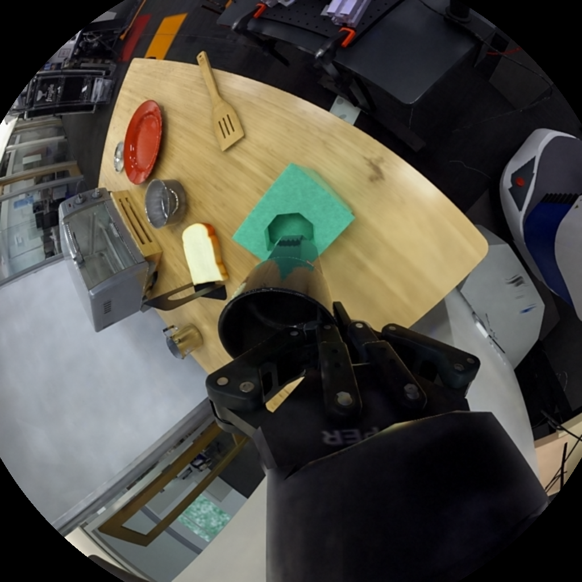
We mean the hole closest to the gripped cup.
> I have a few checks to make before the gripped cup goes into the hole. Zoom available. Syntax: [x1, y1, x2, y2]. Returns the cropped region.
[190, 190, 390, 390]
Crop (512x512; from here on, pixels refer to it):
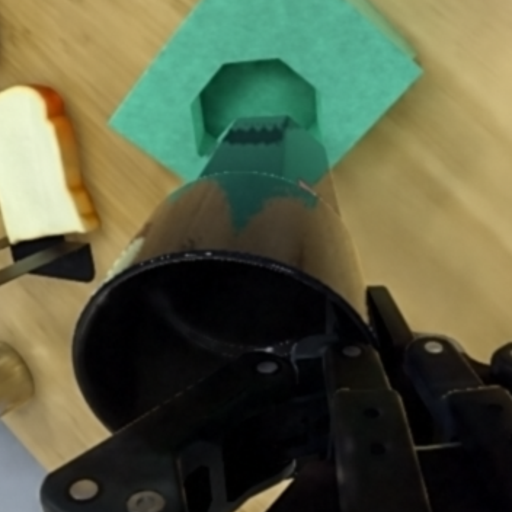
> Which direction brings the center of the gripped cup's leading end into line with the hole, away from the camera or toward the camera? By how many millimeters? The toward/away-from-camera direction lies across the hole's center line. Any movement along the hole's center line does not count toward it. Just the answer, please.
toward, 13 mm
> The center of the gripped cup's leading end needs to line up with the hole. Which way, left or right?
left
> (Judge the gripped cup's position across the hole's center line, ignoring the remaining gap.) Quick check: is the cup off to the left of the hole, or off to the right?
It's off to the right.
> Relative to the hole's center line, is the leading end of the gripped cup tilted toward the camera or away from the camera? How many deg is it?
toward, 1°
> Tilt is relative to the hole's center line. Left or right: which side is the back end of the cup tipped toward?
Left
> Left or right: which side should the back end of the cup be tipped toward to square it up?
Right
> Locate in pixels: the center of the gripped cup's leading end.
[267, 172]
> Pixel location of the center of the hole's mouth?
[257, 123]
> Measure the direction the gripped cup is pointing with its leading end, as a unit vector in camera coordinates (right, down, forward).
[0.09, -0.52, 0.85]
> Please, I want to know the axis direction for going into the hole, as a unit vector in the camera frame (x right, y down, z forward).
[0.01, -0.51, 0.86]
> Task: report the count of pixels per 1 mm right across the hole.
2.2
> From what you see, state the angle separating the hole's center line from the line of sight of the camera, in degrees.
18°
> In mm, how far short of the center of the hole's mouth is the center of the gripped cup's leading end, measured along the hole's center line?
27 mm
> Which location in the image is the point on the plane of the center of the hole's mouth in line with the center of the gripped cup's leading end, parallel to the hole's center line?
[266, 150]
